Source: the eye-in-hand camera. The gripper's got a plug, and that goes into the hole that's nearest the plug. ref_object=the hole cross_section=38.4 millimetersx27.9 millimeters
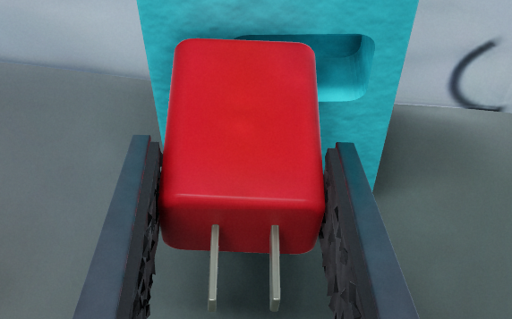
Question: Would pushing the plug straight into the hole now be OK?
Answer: Not yet. Roll the plug 3° counterclockwise, as seen from its back end. Shift the plug 14.9 mm right and 3.4 mm away from the camera. Then slide it straight in.
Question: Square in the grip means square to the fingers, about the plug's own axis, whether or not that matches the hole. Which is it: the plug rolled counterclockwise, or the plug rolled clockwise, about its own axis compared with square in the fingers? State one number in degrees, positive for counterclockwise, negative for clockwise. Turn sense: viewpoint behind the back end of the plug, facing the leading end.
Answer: 1
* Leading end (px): [243, 69]
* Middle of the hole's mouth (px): [299, 69]
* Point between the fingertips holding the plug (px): [241, 183]
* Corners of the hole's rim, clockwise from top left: [226, 35], [377, 33], [364, 101], [229, 102]
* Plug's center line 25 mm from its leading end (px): [241, 148]
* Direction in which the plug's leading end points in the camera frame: [0.03, -0.76, 0.65]
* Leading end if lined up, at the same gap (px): [299, 75]
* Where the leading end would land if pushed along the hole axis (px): [243, 63]
